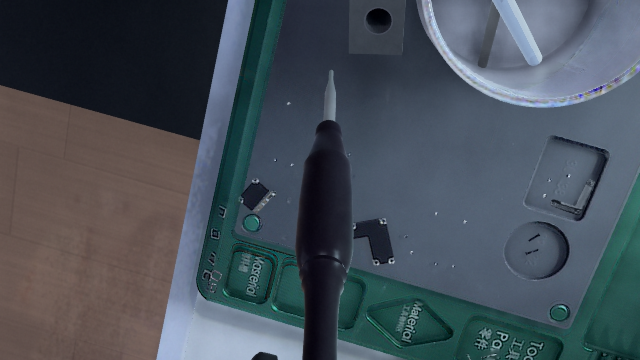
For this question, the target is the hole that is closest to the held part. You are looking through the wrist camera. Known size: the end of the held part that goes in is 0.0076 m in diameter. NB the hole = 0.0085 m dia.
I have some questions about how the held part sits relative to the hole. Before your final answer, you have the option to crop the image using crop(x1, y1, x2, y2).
crop(230, 0, 410, 180)
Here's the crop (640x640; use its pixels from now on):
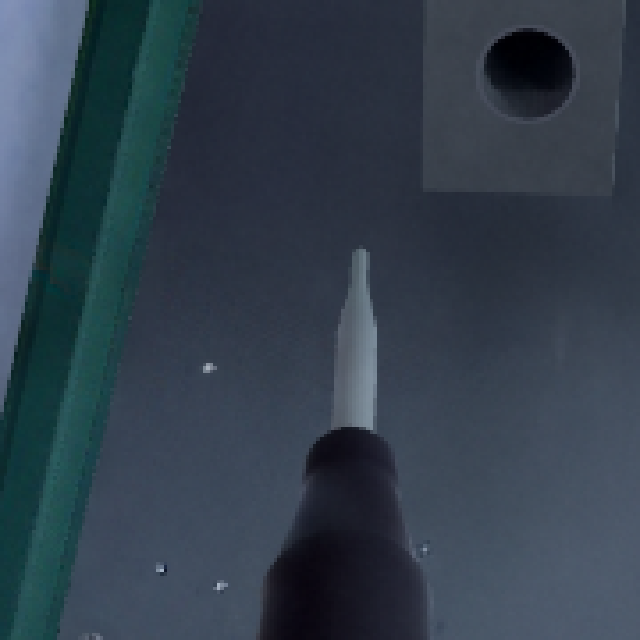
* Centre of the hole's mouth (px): x=527, y=75
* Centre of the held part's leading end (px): x=360, y=249
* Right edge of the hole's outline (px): x=573, y=82
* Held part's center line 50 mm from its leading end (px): x=347, y=581
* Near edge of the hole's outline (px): x=536, y=29
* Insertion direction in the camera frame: [0.12, -0.60, 0.79]
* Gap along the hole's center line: 11.0 mm
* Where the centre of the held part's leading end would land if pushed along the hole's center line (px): x=372, y=196
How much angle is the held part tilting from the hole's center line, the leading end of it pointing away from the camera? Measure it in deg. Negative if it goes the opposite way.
-1
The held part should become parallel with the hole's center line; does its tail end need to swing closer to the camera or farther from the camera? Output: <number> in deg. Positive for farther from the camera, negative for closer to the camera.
-1
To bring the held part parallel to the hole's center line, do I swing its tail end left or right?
Left
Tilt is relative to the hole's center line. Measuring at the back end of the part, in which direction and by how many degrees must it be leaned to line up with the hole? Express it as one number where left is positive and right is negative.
+5°
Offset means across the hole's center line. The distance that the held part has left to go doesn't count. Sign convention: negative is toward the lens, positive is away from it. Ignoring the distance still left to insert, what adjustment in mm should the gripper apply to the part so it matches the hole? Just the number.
-14.2
